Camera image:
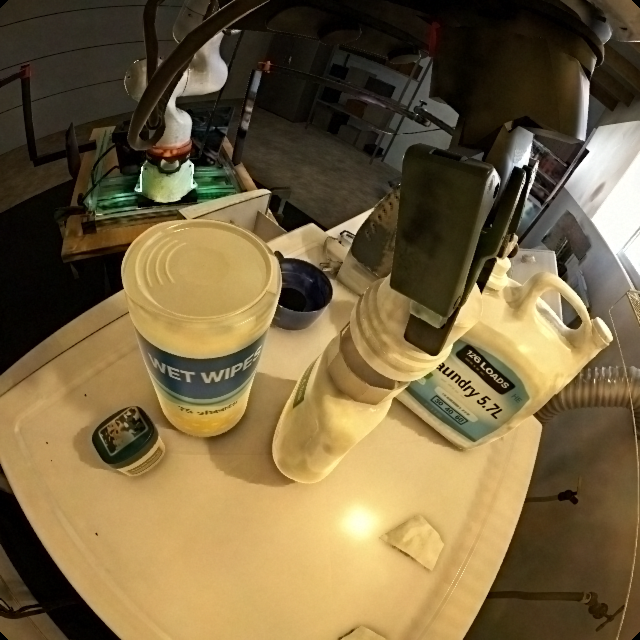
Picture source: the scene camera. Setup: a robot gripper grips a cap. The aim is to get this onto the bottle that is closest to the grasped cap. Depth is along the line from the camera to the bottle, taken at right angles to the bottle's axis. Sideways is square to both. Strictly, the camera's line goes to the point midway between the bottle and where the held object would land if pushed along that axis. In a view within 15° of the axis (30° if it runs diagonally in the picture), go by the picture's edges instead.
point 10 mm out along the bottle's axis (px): (386, 343)
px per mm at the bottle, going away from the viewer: 1.0
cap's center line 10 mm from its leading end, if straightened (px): (403, 326)
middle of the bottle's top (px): (380, 351)
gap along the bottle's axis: 13.1 mm

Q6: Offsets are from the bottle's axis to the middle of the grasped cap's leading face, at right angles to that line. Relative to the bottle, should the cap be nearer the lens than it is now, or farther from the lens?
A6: Nearer

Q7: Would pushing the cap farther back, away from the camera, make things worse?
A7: Yes

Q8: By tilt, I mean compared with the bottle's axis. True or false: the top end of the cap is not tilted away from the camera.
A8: True
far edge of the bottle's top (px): (399, 329)
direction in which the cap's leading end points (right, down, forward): [-0.30, 0.52, 0.80]
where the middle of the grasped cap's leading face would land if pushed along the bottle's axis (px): (387, 344)
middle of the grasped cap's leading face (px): (396, 334)
